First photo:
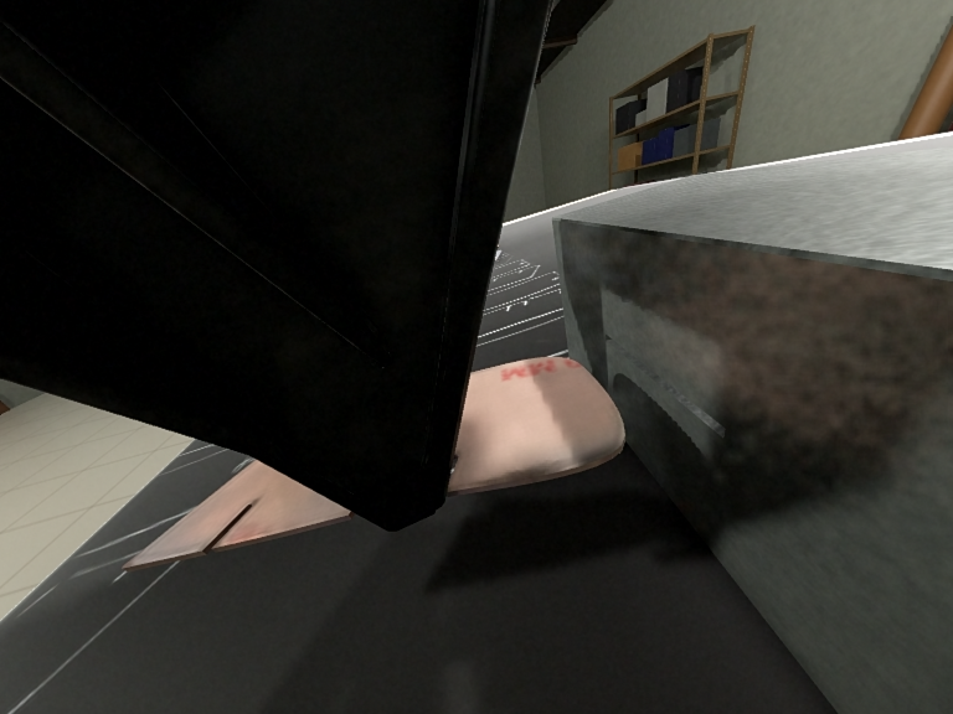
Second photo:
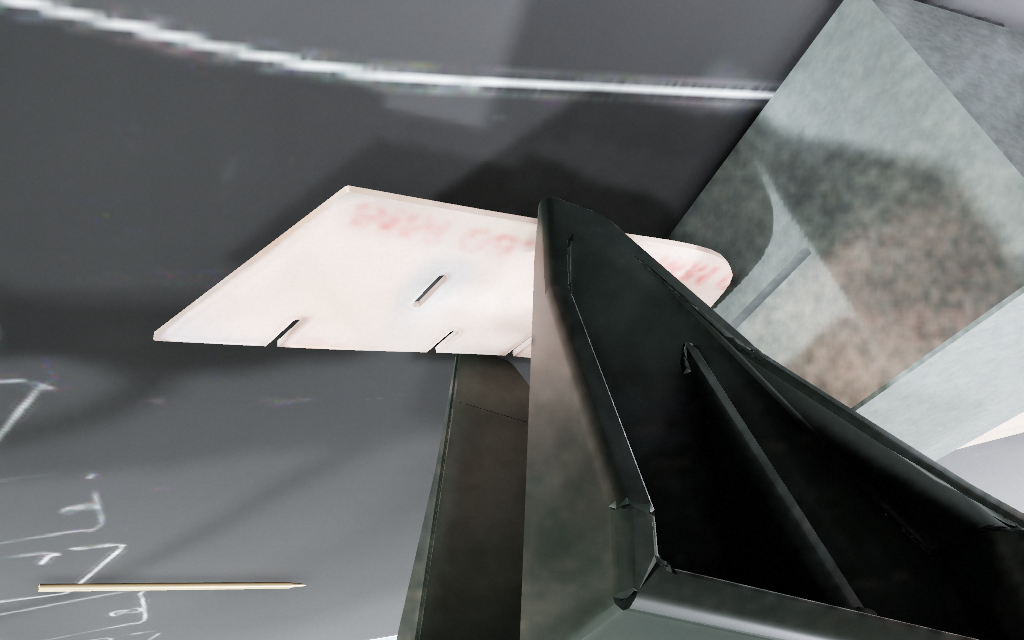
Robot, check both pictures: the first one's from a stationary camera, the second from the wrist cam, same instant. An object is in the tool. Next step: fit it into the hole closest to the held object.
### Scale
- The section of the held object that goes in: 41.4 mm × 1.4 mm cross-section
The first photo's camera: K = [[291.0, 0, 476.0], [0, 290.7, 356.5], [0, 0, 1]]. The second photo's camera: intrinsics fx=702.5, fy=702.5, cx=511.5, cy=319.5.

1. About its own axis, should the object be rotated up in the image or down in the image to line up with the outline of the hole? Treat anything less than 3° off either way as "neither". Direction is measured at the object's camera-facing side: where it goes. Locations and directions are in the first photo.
neither
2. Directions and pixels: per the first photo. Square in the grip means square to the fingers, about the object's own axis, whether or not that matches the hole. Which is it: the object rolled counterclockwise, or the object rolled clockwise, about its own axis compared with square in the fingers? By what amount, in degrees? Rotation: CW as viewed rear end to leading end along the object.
clockwise, 4°
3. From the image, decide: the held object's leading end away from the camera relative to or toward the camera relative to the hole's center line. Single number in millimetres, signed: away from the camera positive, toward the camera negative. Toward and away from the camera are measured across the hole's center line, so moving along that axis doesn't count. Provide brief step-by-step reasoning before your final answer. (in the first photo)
The first photo: leading end at (599, 386), hole at (649, 372)
The second photo: leading end at (702, 312), hole at (748, 310)
Let g be the gap along the axis, d the offset away from the first photo's camera, and s the offset downward in the first photo
s ≈ -0.2 mm
In the first photo it looks 10.9 mm out along the axis: 0.89 g + 0.45 d = 10.9
In the second photo it looks 0.9 mm across the axis (down is positive): -0.98 d - 0.19 s = 0.9
Solving: g = 12.7 mm, d = -0.9 mm
So: -0.9
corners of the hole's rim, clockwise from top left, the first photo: (605, 333), (725, 428), (723, 438), (605, 340)
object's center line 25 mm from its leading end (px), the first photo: (499, 414)
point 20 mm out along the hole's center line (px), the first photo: (569, 395)
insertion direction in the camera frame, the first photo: [0.96, -0.28, -0.03]
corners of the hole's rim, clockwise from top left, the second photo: (806, 244), (811, 253), (700, 364), (697, 356)
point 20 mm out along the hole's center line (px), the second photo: (675, 306)
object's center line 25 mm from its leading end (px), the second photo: (604, 307)
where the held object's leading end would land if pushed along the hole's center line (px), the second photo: (748, 314)
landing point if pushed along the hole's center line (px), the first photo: (651, 371)
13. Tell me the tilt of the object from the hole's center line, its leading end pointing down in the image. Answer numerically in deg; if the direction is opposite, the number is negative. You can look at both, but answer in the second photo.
0
